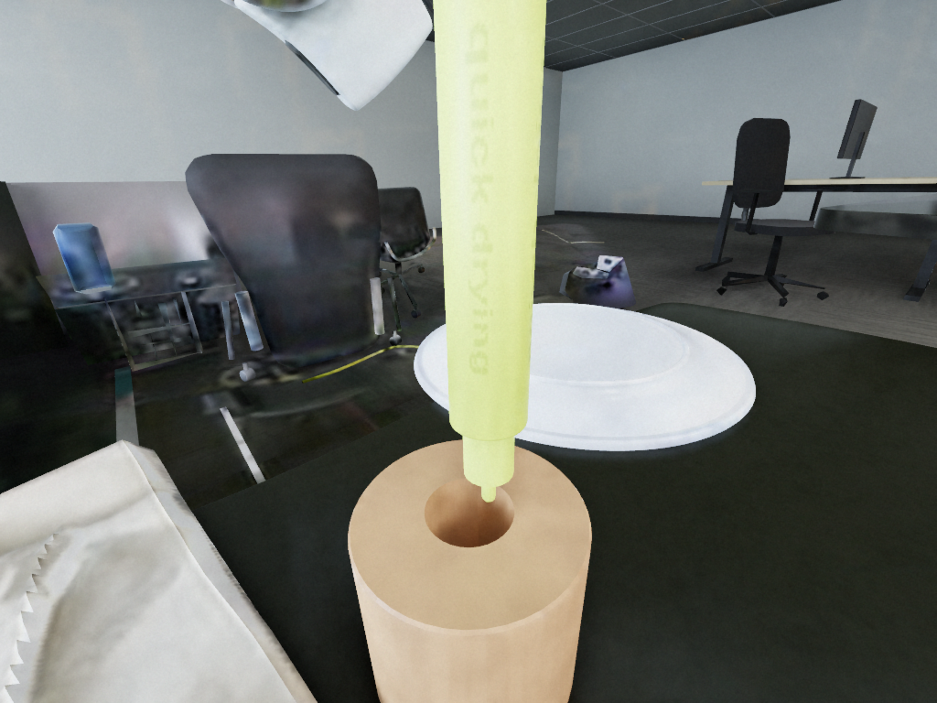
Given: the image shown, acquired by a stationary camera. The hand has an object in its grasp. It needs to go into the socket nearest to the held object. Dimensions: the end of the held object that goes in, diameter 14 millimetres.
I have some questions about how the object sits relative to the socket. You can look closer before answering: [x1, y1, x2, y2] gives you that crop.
[300, 210, 690, 600]
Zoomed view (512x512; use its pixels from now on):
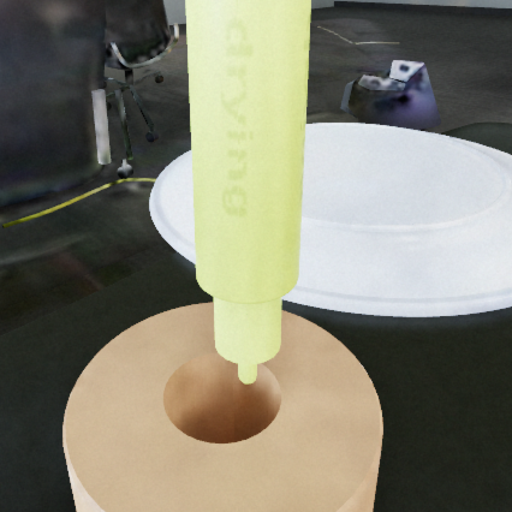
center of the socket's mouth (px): [222, 393]
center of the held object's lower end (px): [247, 381]
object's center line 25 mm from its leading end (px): [247, 231]
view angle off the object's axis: 48°
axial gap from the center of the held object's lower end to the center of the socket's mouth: 1.6 mm
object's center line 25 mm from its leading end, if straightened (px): [246, 234]
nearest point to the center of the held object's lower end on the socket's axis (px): [221, 385]
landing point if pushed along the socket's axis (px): [247, 389]
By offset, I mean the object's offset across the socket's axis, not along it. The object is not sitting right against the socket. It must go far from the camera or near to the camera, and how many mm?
Near to the camera, by 0.6 mm.
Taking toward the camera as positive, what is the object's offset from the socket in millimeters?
-0.6 mm
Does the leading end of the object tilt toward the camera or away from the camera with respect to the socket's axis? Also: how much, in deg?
2° toward
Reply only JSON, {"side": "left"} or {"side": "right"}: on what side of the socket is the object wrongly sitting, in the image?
{"side": "right"}
